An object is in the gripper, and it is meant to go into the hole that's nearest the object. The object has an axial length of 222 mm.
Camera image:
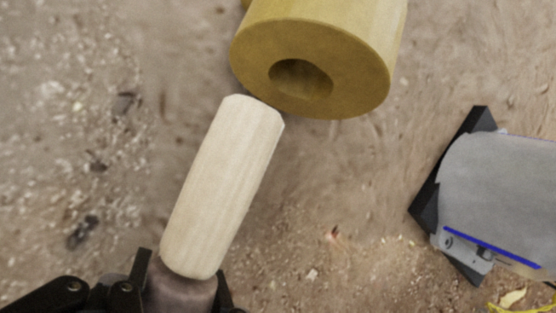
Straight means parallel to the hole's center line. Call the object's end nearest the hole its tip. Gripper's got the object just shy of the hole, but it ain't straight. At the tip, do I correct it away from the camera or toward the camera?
Away
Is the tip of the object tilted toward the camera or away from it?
toward
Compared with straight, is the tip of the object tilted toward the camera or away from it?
The tip is tilted 14° toward the camera.
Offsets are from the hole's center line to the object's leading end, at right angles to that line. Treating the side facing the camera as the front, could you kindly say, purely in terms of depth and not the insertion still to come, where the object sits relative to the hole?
In front of it
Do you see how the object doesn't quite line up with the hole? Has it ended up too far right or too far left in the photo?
It's ended up too far left.
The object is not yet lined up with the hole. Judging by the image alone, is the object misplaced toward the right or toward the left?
Toward the left
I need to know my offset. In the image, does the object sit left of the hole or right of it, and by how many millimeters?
Left of it, 19.4 mm
